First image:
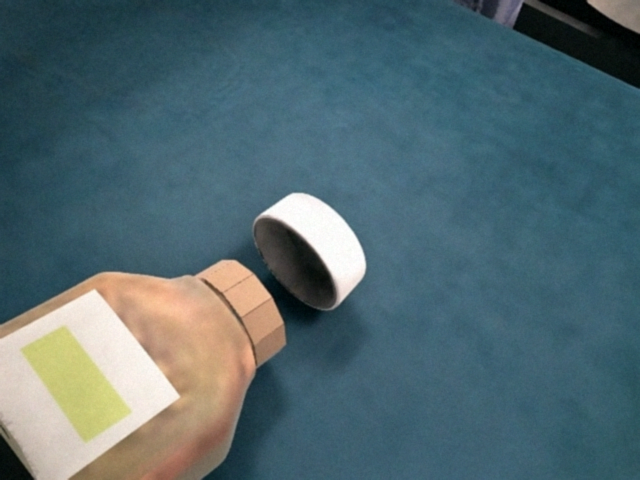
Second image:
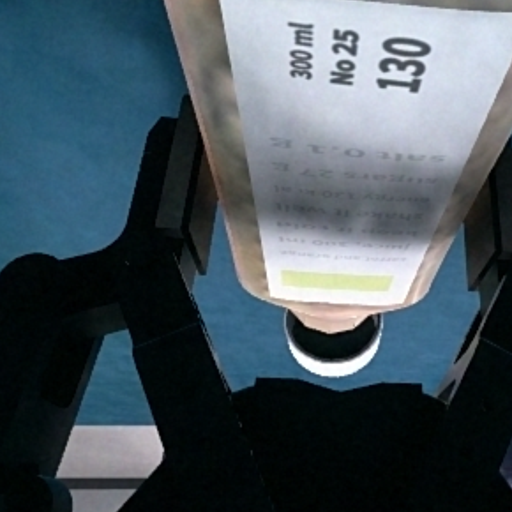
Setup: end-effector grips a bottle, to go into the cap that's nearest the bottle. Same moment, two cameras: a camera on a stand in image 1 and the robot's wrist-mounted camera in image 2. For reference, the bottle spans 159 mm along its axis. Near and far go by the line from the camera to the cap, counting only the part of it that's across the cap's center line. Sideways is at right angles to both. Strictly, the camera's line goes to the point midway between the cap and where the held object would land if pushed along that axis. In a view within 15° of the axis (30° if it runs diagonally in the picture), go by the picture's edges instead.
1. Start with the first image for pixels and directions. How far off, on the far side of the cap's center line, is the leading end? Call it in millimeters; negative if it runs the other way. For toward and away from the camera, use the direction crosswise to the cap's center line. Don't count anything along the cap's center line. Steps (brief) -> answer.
The first image: leading end at [250, 306], cap at [293, 265]
The second image: leading end at [331, 289], cap at [333, 318]
Let g be the gap along the axis, d the offset away from the first image's camera, and s the offset downward in the first image
s ≈ 0.8 mm
In the first image it looks 19.7 mm out along the axis: 0.91 g + 0.41 d = 19.7
In the second image it looks 11.2 mm out along the axis: 0.46 g + 0.78 d + 0.43 s = 11.2
Solving: g = 20.9 mm, d = 1.6 mm
Answer: 1.6
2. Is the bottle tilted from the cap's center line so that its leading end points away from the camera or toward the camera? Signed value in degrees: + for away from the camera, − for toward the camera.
6
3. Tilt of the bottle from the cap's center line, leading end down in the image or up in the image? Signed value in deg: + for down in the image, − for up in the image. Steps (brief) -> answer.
Leading end at [250, 306]
50 mm back along its center line: [109, 399]
If it were straight, that would be at [122, 419]
The difference has a component of 23.5 px up in the image
At about 3.56 px/mm, that's 23.5 / 3.56 = 6.6 mm
Its back end leans asin(6.6 / 50) = 8° that way, so its leading end points down in the image
Answer: 8
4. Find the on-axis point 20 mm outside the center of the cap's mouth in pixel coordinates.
[251, 301]
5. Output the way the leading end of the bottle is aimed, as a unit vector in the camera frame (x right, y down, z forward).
[0.71, -0.44, 0.55]
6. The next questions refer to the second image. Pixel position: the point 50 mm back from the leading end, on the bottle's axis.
[339, 228]
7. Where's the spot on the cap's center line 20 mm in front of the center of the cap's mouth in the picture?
[331, 294]
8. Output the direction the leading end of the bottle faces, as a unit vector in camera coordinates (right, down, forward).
[-0.13, 0.40, 0.91]
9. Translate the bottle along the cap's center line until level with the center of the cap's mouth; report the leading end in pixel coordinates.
[333, 314]
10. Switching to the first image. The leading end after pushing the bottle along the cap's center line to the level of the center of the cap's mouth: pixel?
[293, 268]
